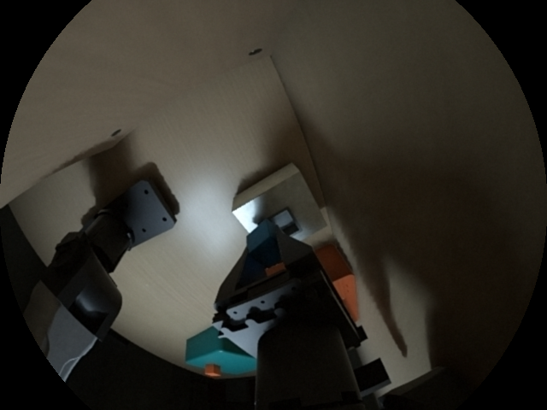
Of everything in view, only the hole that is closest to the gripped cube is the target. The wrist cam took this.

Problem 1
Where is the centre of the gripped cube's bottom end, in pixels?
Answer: (265, 234)
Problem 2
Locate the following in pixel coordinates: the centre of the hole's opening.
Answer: (280, 227)
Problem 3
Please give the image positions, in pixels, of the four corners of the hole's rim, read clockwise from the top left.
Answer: (260, 224), (286, 209), (299, 230), (275, 243)
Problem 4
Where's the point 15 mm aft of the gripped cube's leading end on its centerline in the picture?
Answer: (267, 243)
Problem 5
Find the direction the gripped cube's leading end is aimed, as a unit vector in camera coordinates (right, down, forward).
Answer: [-0.14, -0.46, 0.87]
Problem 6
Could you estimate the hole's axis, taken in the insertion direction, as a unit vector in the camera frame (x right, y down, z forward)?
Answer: [-0.13, -0.45, 0.88]
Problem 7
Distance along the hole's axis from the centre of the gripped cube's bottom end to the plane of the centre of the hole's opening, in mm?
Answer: 14.7 mm
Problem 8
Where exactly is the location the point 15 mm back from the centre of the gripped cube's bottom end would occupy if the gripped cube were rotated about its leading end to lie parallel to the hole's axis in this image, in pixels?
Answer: (267, 243)
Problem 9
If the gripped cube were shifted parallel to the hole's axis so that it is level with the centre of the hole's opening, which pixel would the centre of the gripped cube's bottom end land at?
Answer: (264, 227)
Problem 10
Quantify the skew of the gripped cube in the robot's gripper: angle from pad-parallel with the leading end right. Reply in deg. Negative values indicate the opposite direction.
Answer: 1
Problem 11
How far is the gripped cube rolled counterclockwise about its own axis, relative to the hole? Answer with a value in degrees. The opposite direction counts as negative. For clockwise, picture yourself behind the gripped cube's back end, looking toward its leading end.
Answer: 14
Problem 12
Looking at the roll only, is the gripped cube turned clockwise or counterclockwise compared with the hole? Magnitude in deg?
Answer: 14° counterclockwise
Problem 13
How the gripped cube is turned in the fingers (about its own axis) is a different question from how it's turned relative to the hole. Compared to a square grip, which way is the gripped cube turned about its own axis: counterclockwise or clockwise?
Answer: Counterclockwise
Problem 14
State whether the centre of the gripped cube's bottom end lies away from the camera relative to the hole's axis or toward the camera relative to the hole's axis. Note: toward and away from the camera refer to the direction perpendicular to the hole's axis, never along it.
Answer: Toward
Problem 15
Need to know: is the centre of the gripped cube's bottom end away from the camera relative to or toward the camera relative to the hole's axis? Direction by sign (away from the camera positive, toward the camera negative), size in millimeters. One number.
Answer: -5.5
